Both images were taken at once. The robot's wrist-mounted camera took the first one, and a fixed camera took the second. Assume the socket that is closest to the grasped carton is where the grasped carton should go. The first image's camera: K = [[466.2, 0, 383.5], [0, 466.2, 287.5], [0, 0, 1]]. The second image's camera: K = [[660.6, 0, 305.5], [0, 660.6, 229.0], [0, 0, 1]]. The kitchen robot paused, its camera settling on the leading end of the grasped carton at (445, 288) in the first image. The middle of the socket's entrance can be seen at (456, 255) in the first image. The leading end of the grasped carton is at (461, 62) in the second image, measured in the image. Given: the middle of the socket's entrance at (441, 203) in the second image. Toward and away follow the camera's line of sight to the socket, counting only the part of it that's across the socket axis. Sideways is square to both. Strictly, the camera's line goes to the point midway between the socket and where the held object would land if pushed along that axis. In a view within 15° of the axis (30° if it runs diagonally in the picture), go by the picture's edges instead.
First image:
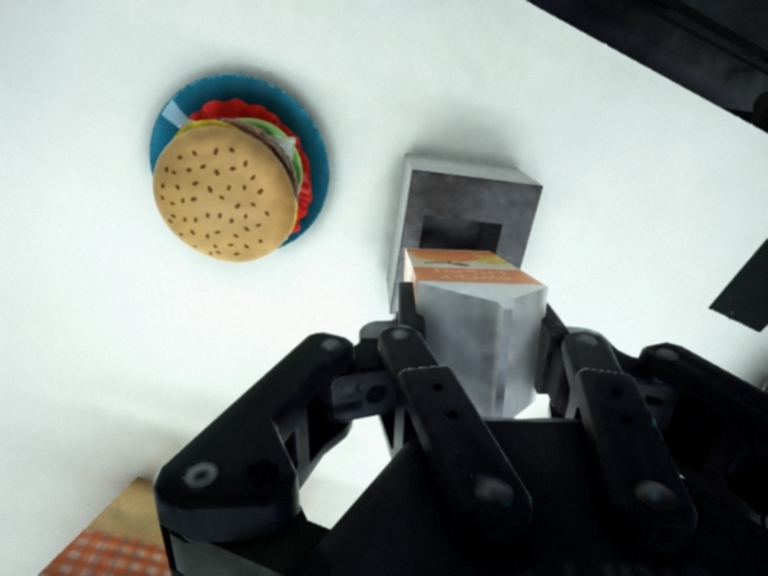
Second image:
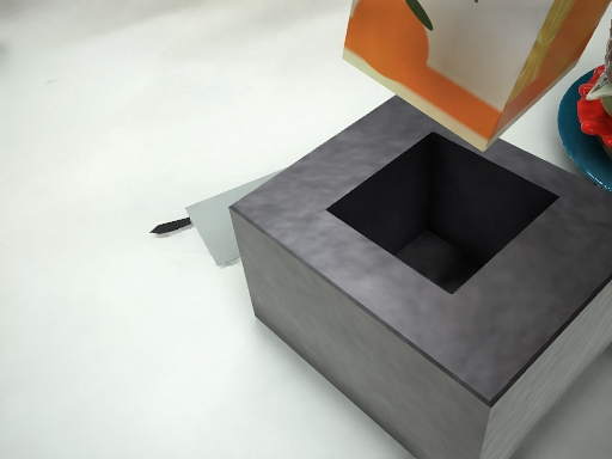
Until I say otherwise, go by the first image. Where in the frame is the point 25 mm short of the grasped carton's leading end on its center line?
(453, 301)
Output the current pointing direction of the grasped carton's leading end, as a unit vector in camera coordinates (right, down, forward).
[0.00, -0.21, 0.98]
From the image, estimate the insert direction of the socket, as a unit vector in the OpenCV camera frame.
[-0.04, -0.43, 0.90]
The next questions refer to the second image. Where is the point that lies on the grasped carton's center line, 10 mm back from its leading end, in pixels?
(475, 24)
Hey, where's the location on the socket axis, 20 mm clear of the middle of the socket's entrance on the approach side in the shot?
(446, 139)
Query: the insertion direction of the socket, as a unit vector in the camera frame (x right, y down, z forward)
[0.09, 0.69, 0.72]
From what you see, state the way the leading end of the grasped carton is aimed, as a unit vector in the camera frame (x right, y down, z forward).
[-0.11, 0.59, 0.80]
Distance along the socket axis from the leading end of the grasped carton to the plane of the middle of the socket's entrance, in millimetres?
32.7 mm
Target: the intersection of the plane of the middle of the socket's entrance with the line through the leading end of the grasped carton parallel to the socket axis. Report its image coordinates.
(450, 173)
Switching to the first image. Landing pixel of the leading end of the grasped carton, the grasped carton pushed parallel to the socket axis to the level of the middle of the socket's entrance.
(435, 261)
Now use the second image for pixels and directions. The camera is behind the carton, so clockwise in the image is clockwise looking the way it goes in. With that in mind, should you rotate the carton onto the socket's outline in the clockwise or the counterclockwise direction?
Rotate it in the clockwise direction.
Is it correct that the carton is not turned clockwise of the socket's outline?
Yes
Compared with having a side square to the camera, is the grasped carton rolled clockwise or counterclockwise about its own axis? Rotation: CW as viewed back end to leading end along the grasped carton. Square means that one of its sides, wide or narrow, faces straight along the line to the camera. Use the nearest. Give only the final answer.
Clockwise
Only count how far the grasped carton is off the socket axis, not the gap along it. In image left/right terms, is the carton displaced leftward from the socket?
No
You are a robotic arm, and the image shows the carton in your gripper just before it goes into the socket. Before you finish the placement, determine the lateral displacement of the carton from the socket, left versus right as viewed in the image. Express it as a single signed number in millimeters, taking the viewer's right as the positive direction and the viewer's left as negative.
+1.7 mm
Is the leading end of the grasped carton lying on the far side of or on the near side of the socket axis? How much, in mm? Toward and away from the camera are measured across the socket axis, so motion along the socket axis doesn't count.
11.2 mm to the far side
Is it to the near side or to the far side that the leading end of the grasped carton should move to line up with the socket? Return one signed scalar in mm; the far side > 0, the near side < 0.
-11.2
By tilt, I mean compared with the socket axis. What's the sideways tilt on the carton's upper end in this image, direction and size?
Right, 13°
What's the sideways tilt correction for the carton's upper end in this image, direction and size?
Left, 13°
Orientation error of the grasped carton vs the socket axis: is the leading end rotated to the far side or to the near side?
Far side
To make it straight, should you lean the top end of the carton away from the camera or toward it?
away
